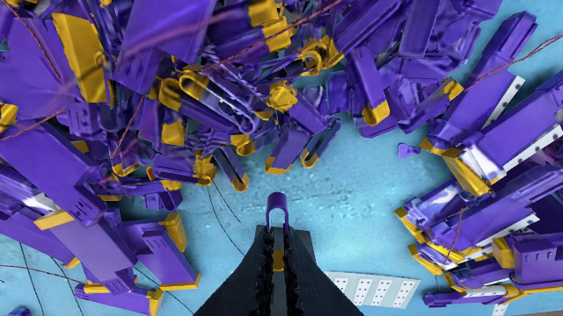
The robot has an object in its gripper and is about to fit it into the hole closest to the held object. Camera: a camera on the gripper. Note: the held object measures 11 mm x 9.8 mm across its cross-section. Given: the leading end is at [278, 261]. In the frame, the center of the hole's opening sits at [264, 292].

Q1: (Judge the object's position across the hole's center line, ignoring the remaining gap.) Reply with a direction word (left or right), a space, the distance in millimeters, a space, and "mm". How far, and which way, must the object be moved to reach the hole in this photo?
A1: left 3.5 mm
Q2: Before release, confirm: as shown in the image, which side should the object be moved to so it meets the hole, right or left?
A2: Left
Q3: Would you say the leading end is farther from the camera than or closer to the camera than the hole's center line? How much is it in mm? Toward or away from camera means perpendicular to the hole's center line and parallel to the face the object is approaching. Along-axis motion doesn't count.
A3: closer, 2.4 mm
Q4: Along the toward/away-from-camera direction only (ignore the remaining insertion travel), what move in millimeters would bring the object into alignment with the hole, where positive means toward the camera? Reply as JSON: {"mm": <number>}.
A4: {"mm": -2.4}
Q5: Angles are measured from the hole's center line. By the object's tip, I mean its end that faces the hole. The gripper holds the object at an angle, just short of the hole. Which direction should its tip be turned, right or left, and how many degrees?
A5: Left, 10.4 degrees
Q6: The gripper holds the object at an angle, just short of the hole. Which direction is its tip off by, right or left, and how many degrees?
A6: Right, 10.4 degrees
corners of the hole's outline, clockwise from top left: [257, 281], [274, 283], [273, 304], [254, 302]
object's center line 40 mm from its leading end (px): [277, 198]
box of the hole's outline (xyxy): [254, 281, 274, 304]
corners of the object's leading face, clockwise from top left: [272, 253], [284, 252], [285, 271], [271, 271]
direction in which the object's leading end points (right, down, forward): [0.01, 0.93, 0.37]
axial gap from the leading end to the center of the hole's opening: 31.0 mm
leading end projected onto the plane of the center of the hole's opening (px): [269, 298]
